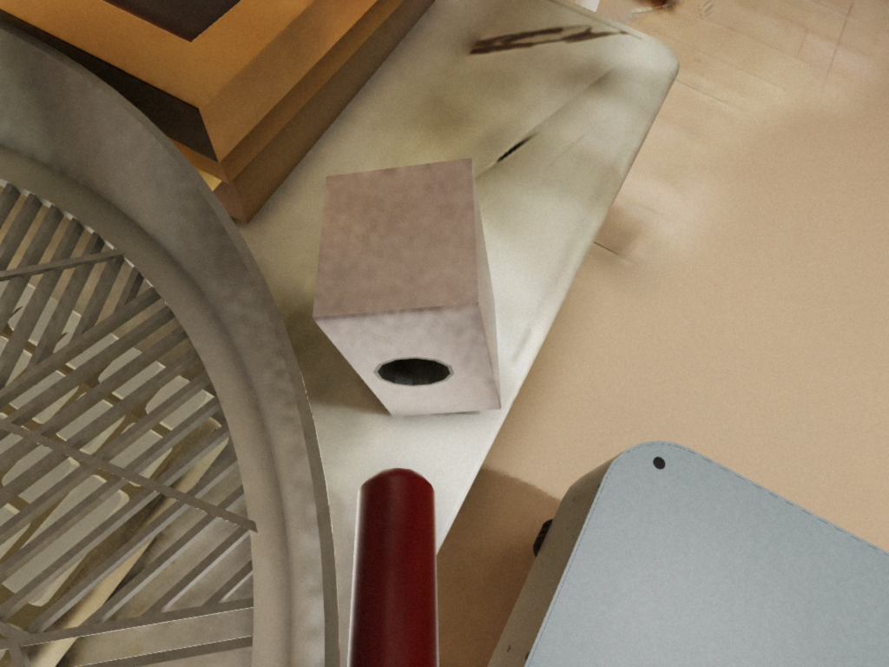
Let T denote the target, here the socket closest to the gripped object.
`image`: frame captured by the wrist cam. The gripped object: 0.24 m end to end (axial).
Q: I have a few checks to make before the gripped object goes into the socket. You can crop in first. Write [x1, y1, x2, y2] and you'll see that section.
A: [160, 167, 660, 667]
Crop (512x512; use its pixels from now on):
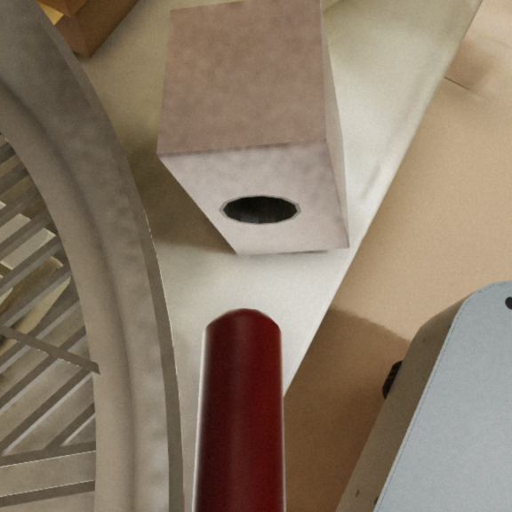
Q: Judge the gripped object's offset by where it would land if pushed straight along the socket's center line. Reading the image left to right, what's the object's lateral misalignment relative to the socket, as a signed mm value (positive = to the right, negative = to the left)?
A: -4.5 mm
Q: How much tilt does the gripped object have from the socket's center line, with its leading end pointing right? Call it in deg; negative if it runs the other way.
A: 0
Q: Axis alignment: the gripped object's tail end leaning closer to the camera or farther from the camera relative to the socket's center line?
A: Closer
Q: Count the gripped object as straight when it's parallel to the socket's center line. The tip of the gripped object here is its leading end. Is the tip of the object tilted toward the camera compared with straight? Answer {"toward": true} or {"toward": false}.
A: {"toward": false}
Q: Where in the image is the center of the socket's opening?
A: [260, 210]
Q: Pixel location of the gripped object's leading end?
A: [242, 318]
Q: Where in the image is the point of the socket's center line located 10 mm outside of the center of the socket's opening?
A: [260, 243]
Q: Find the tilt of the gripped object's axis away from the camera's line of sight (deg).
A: 69
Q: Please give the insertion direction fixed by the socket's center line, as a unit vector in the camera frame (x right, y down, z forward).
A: [-0.02, -0.90, 0.44]
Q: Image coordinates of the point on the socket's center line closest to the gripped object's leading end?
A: [259, 316]
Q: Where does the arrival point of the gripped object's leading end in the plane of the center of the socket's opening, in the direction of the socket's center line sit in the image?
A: [244, 212]
